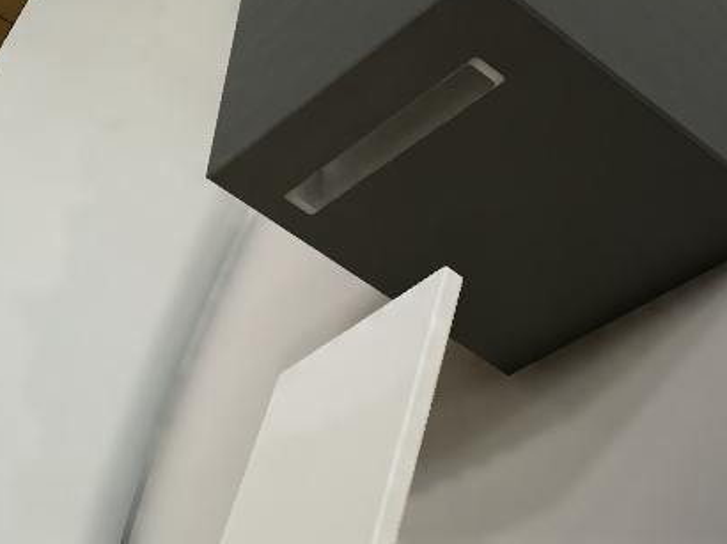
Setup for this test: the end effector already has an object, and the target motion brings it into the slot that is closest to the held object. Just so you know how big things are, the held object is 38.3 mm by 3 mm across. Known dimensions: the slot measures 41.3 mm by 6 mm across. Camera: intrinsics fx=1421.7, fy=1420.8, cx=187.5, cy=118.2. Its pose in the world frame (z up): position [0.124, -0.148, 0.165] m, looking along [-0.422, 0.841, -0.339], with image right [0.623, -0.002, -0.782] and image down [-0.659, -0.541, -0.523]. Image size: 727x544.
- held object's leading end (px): [366, 325]
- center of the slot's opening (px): [388, 141]
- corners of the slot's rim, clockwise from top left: [290, 192], [469, 62], [497, 83], [316, 210]
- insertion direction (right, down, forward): [0.15, -0.69, 0.71]
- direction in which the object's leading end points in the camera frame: [0.32, -0.65, 0.69]
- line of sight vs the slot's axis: 44°
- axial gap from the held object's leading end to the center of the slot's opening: 39 mm
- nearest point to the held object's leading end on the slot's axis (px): [374, 337]
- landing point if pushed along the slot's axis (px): [382, 129]
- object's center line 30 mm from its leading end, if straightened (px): [351, 517]
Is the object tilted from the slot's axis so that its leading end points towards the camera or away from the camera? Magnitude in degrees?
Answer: away, 1°
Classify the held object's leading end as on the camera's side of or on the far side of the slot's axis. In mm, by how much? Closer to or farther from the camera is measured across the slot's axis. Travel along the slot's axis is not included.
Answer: camera's side, 3 mm
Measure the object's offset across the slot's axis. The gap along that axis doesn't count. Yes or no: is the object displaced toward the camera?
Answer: Yes
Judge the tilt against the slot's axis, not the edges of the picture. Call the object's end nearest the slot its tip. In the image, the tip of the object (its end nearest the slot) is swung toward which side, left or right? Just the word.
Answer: right
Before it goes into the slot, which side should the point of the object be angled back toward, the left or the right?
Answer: It should be angled back toward the left.
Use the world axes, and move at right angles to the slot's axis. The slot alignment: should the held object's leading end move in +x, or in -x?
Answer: -x
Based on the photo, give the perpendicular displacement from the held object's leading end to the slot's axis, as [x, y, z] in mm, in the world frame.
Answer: [-1.2, 0.3, -2.5]
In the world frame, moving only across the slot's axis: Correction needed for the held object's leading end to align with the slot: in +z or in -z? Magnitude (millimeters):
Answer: -z, 2 mm
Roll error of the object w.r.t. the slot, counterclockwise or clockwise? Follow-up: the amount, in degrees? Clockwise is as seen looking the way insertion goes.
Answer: counterclockwise, 5°
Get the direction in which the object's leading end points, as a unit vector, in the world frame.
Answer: [0.34, 0.93, -0.14]
